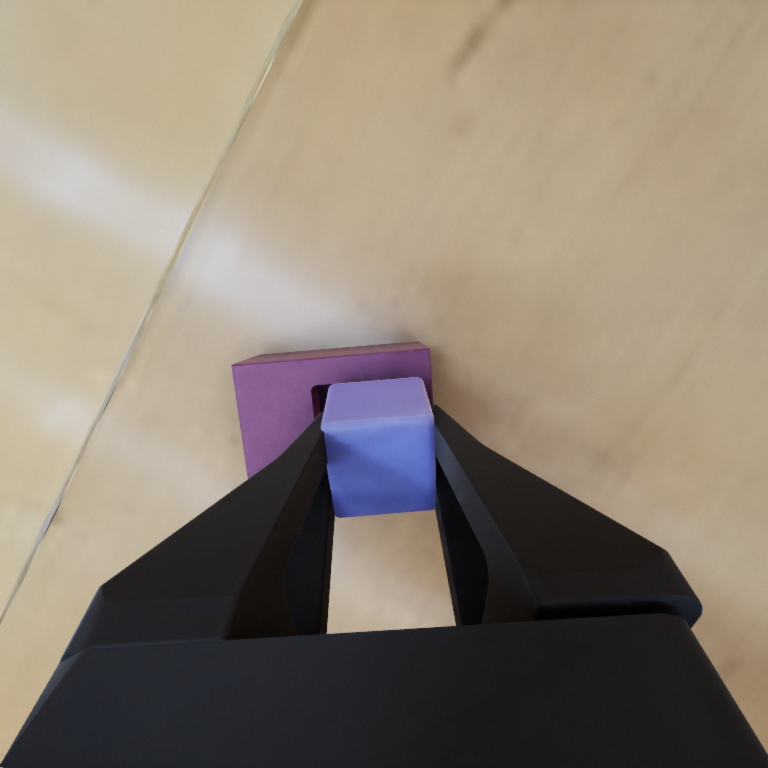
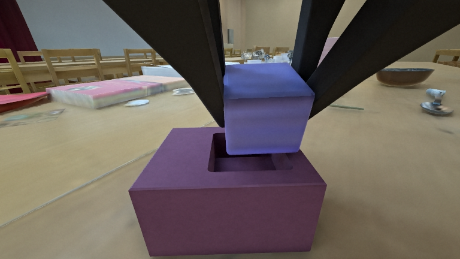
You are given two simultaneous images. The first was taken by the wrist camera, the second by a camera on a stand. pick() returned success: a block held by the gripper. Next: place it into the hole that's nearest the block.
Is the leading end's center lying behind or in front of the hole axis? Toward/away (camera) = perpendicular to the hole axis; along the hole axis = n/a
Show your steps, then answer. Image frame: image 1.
Image 1: leading end at (379, 422), hole at (363, 431)
Image 2: leading end at (257, 131), hole at (246, 147)
Let g be the gap along the axis, d the offset away from image 1's camera, and s the offset to the right in image 1
s ≈ 5.0 mm
In image 1 it looks -3.2 mm out along the axis: 0.28 g + 0.96 d - 0.06 s = -3.2
In image 2 it looks 7.7 mm out along the axis: 0.87 g - 0.5 d + 0.01 s = 7.7
Solving: g = 6.0 mm, d = -4.8 mm
Answer: In front

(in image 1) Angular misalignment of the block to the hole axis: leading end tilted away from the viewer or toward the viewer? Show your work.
If it were straight, the block would be seen about 15° from end-on
It's seen about 30° from end-on
Its tail end leans 30 - 15 = 15° away from the viewer, so its leading end points toward the viewer
Answer: Toward

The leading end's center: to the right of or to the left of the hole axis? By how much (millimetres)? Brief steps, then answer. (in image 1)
Leading end at (379, 422), hole at (363, 431)
Gap along the axis ≈ 6.1 mm
Pushed straight in, it lands at (379, 417)
Its miss has a component of 15.1 px to the right
Scale that way ≈ 3.01 px/mm
Offset = 15.1 / 3.01 = 5.0 mm
Answer: Right, 5.0 mm
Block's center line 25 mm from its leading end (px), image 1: (381, 469)
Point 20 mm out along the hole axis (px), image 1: (362, 450)
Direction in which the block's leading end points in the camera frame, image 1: [-0.03, -0.41, 0.91]
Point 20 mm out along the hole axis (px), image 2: (247, 104)
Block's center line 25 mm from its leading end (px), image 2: (261, 78)
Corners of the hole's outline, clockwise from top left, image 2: (213, 133), (272, 131), (294, 169), (206, 172)
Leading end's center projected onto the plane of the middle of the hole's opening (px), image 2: (256, 143)
